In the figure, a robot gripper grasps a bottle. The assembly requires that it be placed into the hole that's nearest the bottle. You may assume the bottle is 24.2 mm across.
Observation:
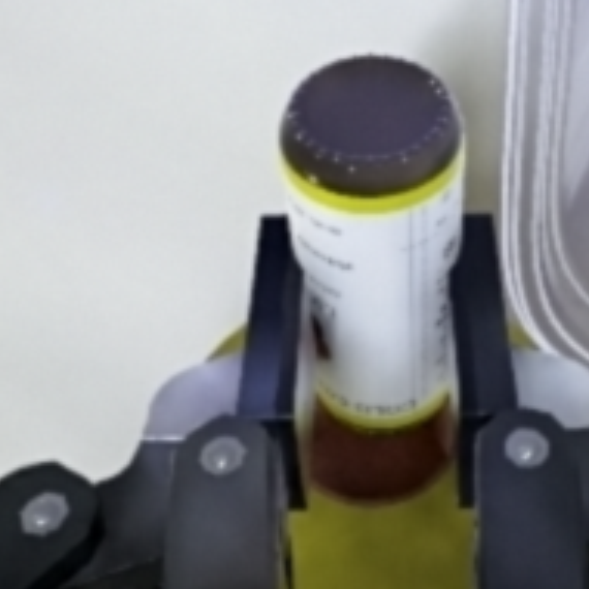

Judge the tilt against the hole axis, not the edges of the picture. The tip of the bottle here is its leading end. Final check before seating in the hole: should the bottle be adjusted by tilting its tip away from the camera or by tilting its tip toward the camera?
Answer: It should be adjusted by tilting its tip 6° toward the camera.
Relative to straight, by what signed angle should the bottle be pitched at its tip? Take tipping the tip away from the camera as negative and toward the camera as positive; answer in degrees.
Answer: +6°
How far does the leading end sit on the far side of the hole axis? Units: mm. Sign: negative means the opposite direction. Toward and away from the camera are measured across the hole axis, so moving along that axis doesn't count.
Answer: -2.3
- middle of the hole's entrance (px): [373, 428]
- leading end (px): [385, 397]
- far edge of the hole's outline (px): [370, 364]
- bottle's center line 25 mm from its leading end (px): [381, 314]
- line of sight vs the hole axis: 35°
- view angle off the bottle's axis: 31°
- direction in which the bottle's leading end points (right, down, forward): [0.00, 0.69, 0.72]
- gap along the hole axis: 12.1 mm
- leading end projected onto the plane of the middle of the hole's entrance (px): [387, 437]
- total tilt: 6°
